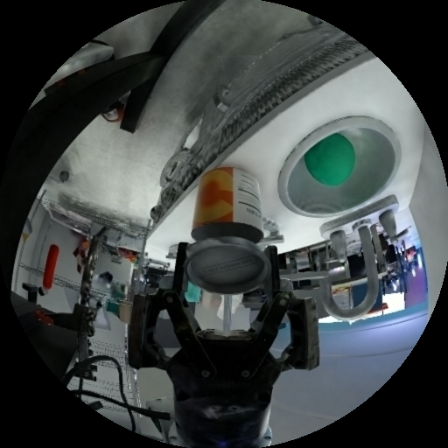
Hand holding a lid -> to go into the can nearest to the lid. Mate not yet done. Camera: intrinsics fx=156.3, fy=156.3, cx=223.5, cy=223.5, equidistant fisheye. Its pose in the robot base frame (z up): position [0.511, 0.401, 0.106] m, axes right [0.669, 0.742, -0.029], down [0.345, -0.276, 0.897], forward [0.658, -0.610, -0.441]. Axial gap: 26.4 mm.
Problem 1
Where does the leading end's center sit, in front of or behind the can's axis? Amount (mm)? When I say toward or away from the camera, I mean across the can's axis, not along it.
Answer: Unclear from this view: somewhere between 13 mm in front and 2 mm in front. A closer look or another angle would help.
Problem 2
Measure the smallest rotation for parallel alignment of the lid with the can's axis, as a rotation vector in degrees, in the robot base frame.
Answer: [18, 21, 0]
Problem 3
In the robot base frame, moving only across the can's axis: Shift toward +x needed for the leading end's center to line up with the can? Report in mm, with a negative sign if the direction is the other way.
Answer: 6
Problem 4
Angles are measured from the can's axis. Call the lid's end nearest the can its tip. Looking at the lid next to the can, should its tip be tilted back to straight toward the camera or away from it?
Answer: Its tip should be tilted back toward the camera.
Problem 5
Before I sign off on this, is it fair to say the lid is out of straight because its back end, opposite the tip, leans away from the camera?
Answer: No
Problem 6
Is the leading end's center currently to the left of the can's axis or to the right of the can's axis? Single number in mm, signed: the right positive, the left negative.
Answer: 1
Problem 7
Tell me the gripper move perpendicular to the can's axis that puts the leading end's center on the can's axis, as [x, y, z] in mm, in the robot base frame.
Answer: [5.9, -6.0, 0.0]
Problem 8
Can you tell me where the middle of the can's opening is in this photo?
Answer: (227, 237)
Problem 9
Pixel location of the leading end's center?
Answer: (227, 265)
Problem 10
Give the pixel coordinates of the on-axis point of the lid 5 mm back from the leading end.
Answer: (227, 270)
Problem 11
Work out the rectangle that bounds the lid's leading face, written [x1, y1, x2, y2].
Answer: [189, 236, 266, 285]
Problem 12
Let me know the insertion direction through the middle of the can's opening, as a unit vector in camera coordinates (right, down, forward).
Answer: [0.03, -0.90, 0.44]
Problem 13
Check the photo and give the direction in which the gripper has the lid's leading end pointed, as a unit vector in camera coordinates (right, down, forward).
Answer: [0.03, -0.59, 0.80]
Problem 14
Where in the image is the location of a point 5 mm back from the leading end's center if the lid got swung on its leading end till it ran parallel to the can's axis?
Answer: (227, 271)
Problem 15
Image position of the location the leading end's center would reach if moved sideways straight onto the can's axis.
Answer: (226, 267)
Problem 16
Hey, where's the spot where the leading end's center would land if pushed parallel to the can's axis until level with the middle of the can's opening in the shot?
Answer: (228, 234)
